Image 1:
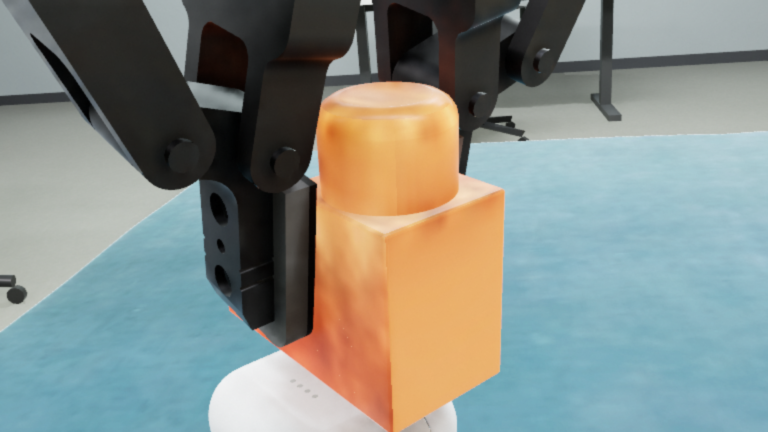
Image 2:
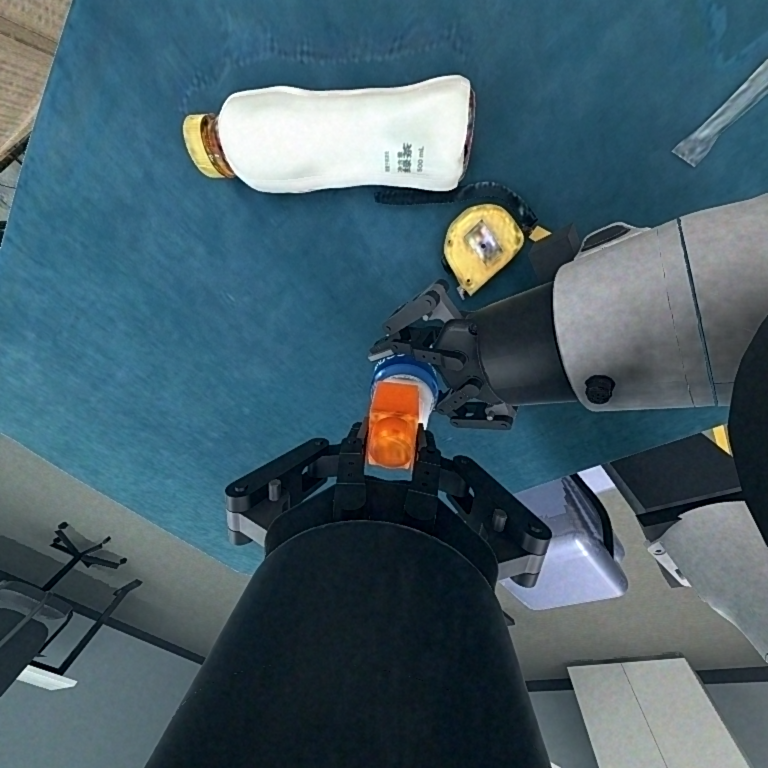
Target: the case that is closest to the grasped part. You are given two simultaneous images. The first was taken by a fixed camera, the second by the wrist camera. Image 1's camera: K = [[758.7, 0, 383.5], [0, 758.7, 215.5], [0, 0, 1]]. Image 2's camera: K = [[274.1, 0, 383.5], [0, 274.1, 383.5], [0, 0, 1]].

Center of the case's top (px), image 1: (325, 377)
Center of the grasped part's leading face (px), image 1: (354, 339)
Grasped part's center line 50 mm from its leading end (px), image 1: (340, 124)
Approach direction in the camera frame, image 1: [0.08, 0.94, 0.33]
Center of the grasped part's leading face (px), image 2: (394, 418)
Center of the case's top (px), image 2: (401, 416)
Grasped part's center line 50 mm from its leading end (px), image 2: (388, 463)
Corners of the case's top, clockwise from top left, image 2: (382, 392), (426, 398), (418, 438), (379, 432)
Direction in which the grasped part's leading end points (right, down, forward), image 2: [0.09, -0.44, 0.89]
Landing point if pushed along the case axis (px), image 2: (395, 410)
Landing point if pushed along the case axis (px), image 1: (357, 376)
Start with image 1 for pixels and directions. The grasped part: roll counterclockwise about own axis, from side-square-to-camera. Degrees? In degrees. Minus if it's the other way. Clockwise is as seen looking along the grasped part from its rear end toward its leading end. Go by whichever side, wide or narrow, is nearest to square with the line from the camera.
36
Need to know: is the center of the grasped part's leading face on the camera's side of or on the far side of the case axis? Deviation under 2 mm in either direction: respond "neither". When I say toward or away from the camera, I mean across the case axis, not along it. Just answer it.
neither
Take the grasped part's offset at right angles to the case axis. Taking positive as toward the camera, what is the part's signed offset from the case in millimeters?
+1 mm
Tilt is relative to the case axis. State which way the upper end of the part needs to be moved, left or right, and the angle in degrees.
Left, 2 degrees
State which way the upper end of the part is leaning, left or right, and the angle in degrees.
Right, 2 degrees
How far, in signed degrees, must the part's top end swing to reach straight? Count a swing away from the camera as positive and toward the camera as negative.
+5°
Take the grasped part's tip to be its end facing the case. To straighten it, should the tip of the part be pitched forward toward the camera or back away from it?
The tip should be pitched forward toward the camera.
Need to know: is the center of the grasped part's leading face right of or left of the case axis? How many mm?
Right, 7 mm
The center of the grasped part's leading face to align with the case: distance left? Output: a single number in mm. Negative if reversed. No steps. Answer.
7
